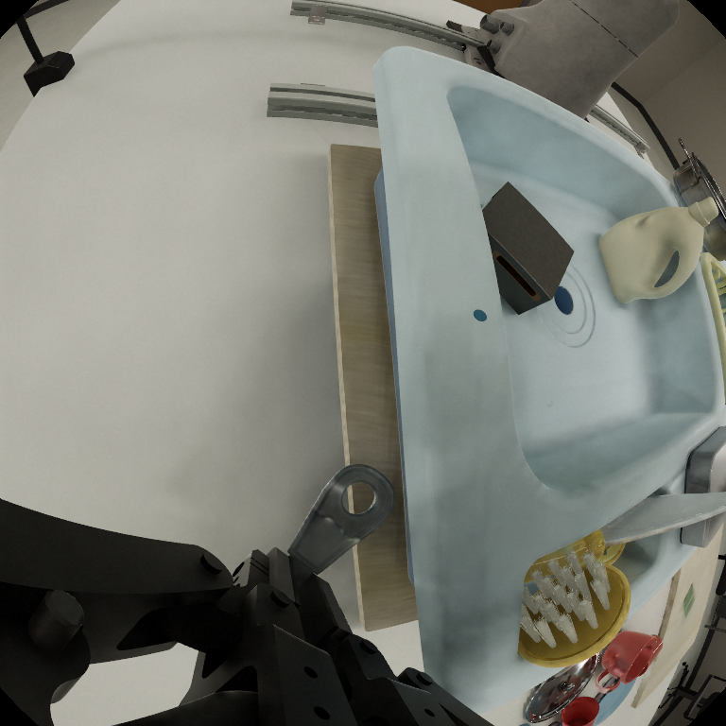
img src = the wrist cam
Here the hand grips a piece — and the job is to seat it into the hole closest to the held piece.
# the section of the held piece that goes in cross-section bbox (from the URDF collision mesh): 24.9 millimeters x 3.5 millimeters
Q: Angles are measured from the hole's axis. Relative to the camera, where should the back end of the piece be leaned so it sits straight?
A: Away from the camera
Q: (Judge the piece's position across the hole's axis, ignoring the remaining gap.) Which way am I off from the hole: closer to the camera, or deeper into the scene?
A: Deeper into the scene.
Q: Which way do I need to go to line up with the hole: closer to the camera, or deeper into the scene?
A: Closer to the camera.
